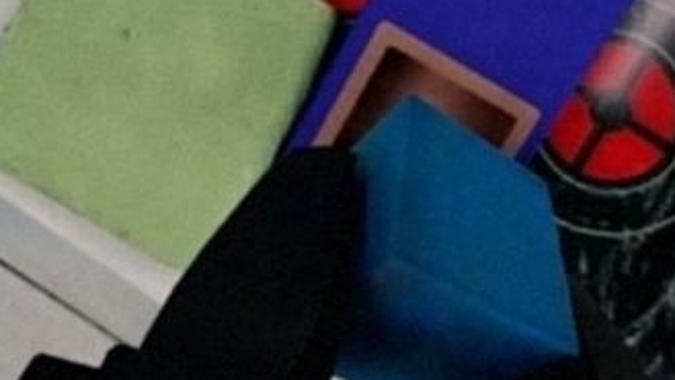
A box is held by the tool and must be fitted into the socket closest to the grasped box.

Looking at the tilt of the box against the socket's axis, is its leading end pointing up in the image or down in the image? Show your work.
Leading end at (424, 185)
20 mm back along its center line: (417, 289)
If it were straight, that would be at (432, 233)
The difference has a component of 64.6 px down in the image
At about 6.58 px/mm, that's 64.6 / 6.58 = 9.8 mm
Its tail end leans asin(9.8 / 20) = 29° that way, so its leading end points up in the image
So: Up

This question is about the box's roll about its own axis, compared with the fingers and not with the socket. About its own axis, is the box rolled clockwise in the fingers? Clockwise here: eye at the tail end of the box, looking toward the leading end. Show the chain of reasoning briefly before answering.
Across its leading end, its midline runs from (353, 143) to (487, 222)
Square in the fingers, that would run from (347, 150) to (494, 217)
So it's rolled about 8° clockwise
So: Yes

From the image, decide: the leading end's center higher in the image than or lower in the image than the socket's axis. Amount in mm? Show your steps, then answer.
Leading end at (424, 185), socket at (416, 147)
Gap along the axis ≈ 25.7 mm
Pushed straight in, it lands at (418, 148)
Its miss has a component of 1.0 px down in the image
Scale that way ≈ 4.28 px/mm
Offset = 1.0 / 4.28 = 0.2 mm
So: Lower, 0.2 mm

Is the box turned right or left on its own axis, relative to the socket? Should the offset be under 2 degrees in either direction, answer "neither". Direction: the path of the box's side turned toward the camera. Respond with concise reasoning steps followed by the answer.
Across its leading end, its midline runs from (353, 143) to (487, 222)
Matched to the socket, that would run from (347, 151) to (495, 216)
So it's rolled about 9° right
So: Right

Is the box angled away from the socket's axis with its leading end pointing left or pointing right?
Right

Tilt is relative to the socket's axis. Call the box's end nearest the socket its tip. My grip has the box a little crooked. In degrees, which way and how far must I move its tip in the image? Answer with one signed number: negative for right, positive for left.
5°

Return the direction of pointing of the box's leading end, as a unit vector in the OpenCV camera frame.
[0.08, -0.67, 0.74]

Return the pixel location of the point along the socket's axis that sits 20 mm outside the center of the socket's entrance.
(420, 174)
